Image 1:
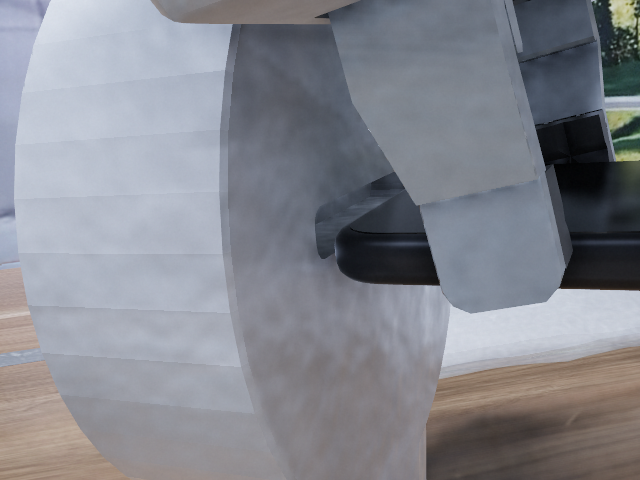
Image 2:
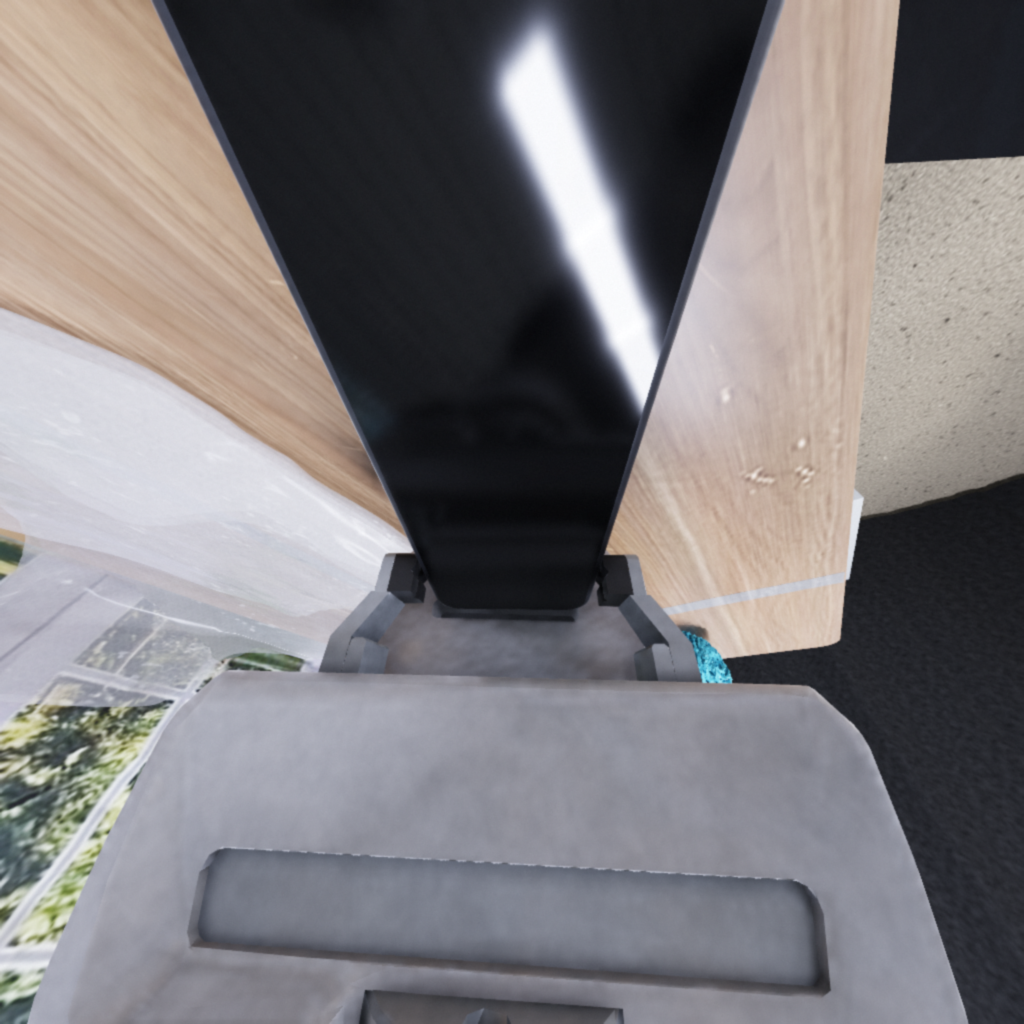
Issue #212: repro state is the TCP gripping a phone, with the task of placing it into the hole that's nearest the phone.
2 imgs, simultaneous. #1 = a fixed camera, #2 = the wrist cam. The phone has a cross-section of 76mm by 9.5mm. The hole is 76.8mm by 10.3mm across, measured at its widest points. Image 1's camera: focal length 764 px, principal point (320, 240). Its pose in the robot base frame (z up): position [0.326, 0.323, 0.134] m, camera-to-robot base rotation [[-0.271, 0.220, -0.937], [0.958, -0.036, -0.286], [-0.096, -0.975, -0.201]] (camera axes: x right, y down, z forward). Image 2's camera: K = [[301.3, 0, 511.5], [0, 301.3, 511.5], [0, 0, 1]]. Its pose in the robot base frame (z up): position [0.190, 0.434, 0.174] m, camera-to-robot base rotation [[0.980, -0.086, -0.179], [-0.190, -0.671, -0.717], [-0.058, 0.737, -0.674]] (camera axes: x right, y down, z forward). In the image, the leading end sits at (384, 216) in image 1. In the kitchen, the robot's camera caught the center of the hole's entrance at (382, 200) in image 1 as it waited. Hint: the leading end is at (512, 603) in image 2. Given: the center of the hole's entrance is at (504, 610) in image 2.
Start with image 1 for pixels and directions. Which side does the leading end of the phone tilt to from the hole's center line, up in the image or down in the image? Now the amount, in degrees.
0.3° up
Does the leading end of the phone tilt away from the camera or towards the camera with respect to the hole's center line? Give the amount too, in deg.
1.1° away
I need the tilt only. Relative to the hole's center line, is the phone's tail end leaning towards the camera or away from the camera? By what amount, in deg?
1.1° towards
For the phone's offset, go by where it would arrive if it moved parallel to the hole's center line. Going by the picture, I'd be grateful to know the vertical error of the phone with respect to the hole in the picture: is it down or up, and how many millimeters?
Down, 4 mm
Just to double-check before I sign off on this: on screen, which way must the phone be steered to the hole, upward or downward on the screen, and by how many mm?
Upward, 4 mm
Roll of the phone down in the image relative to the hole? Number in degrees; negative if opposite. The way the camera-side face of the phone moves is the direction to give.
1.5
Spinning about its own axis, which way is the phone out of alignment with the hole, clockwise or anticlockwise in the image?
It's out anticlockwise.
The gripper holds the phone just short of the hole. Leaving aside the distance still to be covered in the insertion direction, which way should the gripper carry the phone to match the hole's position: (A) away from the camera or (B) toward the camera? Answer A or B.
A
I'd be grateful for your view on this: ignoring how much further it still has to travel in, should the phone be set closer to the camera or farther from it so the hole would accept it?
farther
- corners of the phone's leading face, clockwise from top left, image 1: (327, 231), (423, 174), (426, 205), (332, 274)
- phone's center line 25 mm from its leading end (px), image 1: (495, 215)
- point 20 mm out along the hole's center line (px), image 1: (467, 197)
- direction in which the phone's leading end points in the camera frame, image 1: [-0.91, 0.00, 0.43]
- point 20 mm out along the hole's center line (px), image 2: (500, 591)
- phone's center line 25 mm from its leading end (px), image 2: (510, 578)
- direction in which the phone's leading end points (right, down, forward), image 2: [0.04, 0.68, 0.74]
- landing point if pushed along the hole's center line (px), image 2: (513, 604)
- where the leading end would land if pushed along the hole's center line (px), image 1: (376, 216)
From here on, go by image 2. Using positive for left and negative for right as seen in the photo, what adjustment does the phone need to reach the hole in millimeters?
+5 mm
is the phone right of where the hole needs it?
yes
